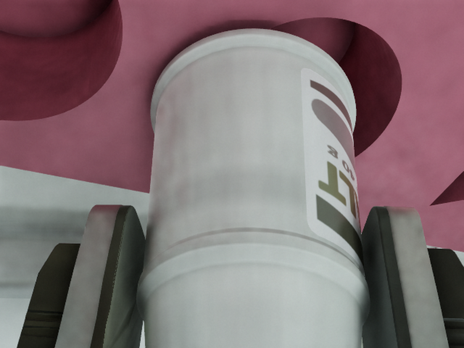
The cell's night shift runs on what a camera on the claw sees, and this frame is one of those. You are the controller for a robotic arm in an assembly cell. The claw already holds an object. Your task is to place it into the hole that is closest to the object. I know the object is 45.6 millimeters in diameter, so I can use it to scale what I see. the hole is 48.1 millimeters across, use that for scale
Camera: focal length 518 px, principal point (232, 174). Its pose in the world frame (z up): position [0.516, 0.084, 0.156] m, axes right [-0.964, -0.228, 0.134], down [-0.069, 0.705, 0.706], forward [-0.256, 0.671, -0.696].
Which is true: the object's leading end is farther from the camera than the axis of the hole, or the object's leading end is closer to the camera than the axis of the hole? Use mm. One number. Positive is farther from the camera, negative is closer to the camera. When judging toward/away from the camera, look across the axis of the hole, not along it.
-6.8
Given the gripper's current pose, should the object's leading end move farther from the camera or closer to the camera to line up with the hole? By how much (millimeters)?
farther, 6.8 mm
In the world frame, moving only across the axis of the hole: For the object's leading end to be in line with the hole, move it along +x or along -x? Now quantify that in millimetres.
-x, 13.5 mm
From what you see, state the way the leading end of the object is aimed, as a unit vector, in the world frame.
[-0.16, -0.06, -0.98]
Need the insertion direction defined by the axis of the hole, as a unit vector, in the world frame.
[0.00, 0.00, -1.00]
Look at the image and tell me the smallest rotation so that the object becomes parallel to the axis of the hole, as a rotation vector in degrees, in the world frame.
[3, -9, 0]
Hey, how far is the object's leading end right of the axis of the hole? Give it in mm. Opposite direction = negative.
-11.7
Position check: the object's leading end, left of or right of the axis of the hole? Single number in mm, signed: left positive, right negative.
11.7
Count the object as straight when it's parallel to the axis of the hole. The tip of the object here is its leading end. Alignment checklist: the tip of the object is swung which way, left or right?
right
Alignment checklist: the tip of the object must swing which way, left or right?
left
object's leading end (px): (252, 116)
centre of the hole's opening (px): (302, 109)
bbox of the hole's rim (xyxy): [203, 17, 401, 179]
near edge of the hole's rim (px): (280, 24)
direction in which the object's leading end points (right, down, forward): [0.04, -0.72, 0.69]
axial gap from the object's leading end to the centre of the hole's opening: 4.8 mm
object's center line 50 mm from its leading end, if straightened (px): (302, 313)
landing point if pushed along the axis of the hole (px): (249, 103)
